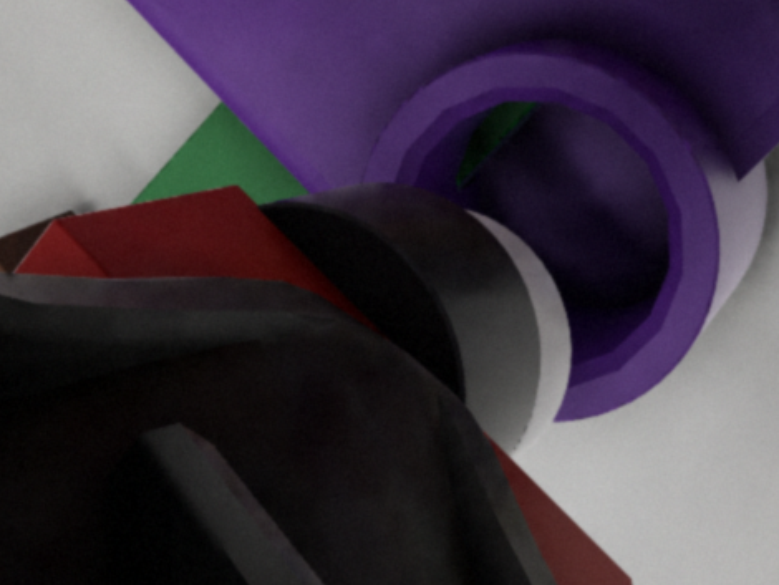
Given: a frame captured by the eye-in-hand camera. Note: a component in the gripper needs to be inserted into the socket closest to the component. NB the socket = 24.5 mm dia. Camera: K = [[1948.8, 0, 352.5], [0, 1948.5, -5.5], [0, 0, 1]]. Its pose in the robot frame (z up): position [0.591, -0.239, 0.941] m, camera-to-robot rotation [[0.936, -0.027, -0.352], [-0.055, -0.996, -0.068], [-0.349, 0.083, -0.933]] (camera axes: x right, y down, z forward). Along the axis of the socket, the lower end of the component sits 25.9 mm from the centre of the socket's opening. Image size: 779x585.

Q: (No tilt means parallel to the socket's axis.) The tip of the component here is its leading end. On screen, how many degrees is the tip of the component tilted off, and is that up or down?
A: 5°, down
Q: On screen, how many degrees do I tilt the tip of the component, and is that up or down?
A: 5°, up
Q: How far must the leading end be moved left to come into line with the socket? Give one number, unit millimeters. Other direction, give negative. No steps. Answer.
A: 1
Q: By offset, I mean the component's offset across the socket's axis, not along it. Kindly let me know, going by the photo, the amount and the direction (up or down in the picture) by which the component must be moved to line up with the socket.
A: Up, 3 mm
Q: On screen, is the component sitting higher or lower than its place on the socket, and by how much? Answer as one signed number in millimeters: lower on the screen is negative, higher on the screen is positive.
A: -3 mm
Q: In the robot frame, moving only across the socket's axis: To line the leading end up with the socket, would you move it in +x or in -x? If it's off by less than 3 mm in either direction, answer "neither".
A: neither
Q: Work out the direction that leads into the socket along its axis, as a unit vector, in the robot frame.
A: [0.00, 0.00, -1.00]
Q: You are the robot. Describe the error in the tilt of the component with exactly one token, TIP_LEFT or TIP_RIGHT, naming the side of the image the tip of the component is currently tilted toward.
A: TIP_RIGHT
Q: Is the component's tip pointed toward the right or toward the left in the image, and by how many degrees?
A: Toward the right, 3°
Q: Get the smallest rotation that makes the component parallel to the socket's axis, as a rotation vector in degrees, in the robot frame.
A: [5, 3, 0]
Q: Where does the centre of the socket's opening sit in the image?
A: [531, 238]
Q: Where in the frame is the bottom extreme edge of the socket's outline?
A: [529, 383]
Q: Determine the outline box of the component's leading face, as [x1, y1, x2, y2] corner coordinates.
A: [331, 207, 574, 468]
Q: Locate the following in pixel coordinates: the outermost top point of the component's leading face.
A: [454, 207]
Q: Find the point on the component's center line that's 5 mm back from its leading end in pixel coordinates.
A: [426, 348]
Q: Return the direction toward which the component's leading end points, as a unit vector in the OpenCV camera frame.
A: [0.40, 0.00, 0.92]
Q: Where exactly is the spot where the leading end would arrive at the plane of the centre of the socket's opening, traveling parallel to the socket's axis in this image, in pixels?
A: [536, 266]
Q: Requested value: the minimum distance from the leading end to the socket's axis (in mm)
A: 3
